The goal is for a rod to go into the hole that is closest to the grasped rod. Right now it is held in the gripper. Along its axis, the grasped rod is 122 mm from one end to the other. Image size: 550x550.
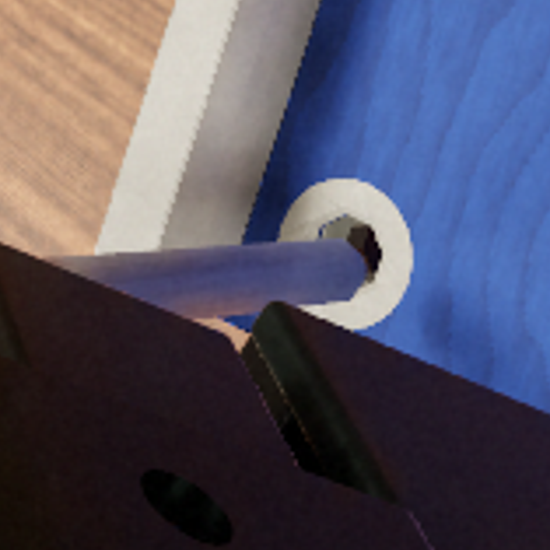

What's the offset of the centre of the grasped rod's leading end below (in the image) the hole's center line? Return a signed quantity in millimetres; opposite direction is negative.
1.9

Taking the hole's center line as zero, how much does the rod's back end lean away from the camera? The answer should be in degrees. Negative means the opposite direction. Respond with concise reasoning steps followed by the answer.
If it were straight, the rod would be seen about 26° from end-on
It's seen about 25° from end-on
Its back end leans 26 - 25 = 1° toward the camera, so its leading end points away from the camera
=> -1

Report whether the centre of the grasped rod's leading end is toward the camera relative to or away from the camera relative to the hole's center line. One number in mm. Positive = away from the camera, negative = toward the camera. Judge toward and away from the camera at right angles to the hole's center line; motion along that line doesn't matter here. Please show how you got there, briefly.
Leading end at (353, 269), hole at (343, 254)
Gap along the axis ≈ 9.7 mm
Pushed straight in, it lands at (389, 264)
Its miss has a component of 44.1 px toward the camera
Scale that way ≈ 7.55 px/mm
Offset = 44.1 / 7.55 = 5.8 mm
=> -5.8
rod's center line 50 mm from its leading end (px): (130, 290)
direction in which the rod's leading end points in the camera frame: [0.47, 0.12, 0.87]
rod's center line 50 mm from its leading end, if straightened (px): (123, 300)
